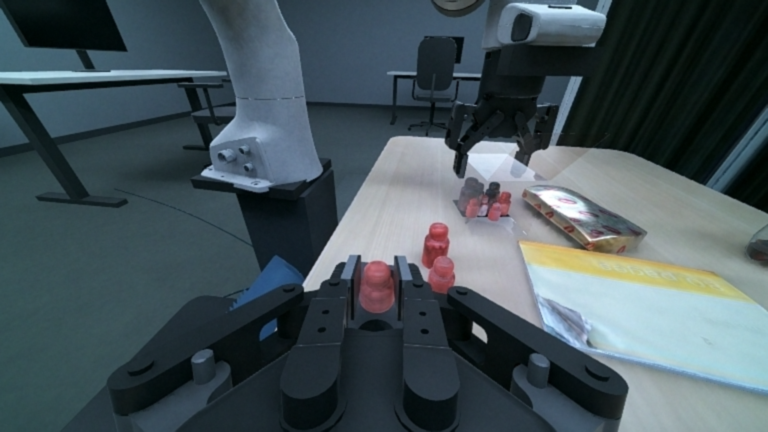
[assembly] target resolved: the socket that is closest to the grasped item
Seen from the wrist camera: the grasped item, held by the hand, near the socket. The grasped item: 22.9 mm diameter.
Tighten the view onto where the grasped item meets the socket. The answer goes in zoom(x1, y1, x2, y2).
zoom(300, 230, 450, 380)
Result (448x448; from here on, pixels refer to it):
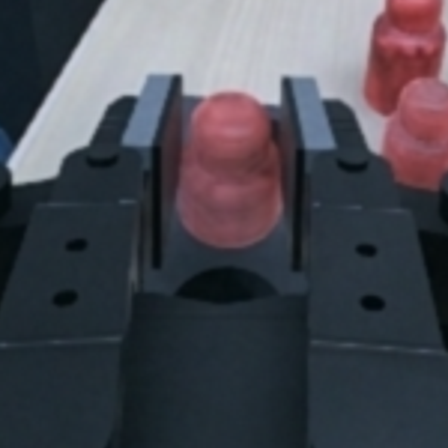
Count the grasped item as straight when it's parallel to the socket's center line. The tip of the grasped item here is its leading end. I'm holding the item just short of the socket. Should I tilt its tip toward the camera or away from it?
Toward the camera.
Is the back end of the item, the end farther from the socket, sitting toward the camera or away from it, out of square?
Toward the camera
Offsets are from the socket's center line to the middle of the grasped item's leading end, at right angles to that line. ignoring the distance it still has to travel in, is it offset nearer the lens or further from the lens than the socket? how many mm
further from the lens, 10.7 mm
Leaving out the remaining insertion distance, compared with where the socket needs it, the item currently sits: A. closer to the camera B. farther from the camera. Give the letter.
B
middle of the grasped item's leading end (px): (229,203)
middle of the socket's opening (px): (226,321)
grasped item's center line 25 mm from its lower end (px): (230,126)
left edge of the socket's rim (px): (164,321)
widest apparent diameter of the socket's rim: 125 px
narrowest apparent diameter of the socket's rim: 117 px
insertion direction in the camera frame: [-0.02, 0.85, 0.52]
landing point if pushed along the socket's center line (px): (228,279)
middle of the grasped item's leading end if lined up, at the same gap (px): (227,245)
